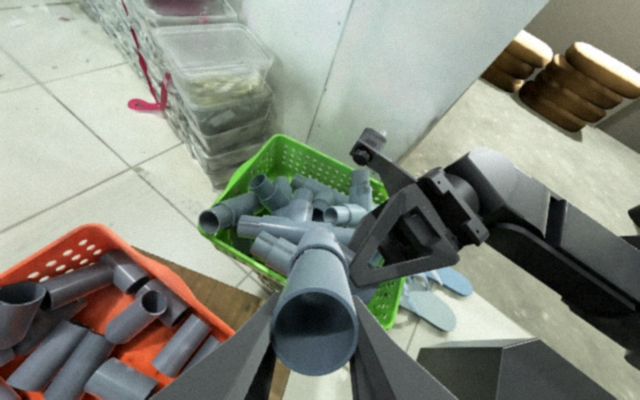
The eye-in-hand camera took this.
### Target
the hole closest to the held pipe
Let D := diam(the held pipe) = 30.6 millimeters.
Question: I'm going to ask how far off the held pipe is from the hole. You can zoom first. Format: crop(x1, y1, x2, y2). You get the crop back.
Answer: crop(240, 220, 400, 380)
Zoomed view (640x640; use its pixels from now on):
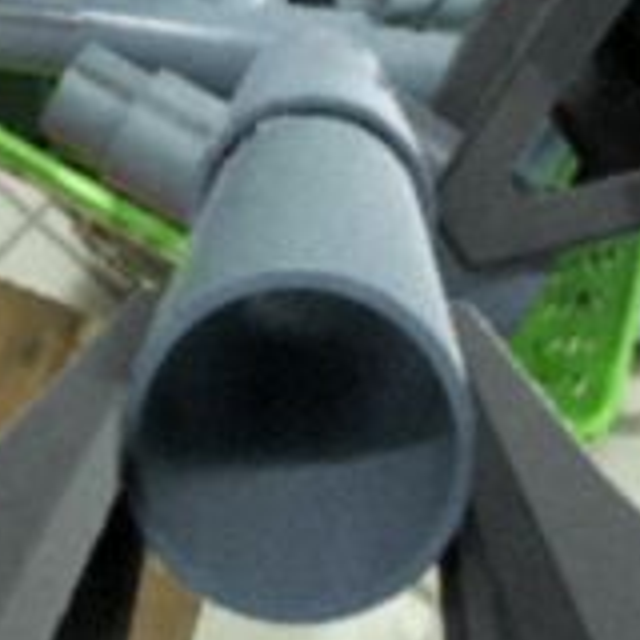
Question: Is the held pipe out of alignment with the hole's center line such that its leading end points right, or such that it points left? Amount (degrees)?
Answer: Right, 1 degree
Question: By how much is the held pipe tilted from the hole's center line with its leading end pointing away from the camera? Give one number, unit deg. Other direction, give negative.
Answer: -1
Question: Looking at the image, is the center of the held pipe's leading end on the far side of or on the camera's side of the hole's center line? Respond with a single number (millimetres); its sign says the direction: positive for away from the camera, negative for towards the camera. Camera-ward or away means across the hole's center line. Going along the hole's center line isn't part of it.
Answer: -1.5
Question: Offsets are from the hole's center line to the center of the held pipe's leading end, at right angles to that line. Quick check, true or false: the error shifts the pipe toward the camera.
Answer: True
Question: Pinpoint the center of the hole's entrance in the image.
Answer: (311, 217)
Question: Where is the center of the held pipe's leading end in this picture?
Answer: (312, 222)
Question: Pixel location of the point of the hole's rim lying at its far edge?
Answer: (308, 327)
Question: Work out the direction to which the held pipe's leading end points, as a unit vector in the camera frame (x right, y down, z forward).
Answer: [0.02, -0.01, 1.00]
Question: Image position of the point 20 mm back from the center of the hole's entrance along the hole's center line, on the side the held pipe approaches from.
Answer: (309, 265)
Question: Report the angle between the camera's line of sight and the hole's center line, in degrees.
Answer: 17 degrees
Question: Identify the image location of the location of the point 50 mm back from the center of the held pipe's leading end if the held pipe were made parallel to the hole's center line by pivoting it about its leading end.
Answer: (308, 395)
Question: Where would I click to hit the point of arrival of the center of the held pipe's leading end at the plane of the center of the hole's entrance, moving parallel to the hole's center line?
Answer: (313, 207)
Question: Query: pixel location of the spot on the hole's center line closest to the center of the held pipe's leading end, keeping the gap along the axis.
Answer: (311, 233)
